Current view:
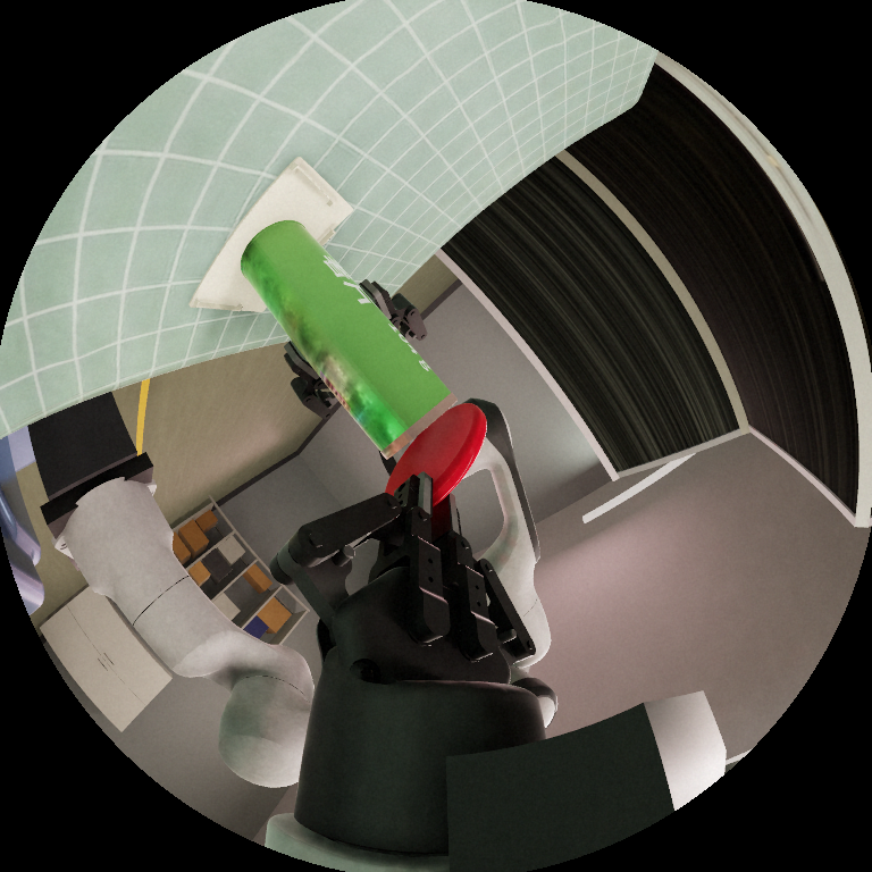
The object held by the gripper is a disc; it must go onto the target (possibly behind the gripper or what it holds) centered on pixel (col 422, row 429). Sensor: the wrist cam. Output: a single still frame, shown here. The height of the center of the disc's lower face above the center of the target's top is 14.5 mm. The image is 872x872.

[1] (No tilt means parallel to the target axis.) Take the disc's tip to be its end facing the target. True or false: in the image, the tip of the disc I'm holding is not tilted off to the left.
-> False

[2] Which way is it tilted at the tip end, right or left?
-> left

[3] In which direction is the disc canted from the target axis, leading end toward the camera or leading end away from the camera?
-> Toward

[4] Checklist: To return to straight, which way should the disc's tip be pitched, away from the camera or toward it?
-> The tip should be pitched 14° away from the camera.

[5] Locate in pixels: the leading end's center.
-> [425, 453]

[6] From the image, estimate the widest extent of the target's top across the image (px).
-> 93 px

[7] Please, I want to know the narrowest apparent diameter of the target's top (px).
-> 3 px

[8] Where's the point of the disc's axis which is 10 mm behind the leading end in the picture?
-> [435, 461]

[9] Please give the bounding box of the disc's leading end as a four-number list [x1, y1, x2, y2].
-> [382, 401, 475, 510]

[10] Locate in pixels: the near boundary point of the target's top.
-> [424, 430]

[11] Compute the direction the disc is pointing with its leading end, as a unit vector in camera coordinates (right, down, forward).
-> [-0.72, -0.62, -0.32]

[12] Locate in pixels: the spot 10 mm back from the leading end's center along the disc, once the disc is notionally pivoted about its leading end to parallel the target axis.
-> [434, 463]
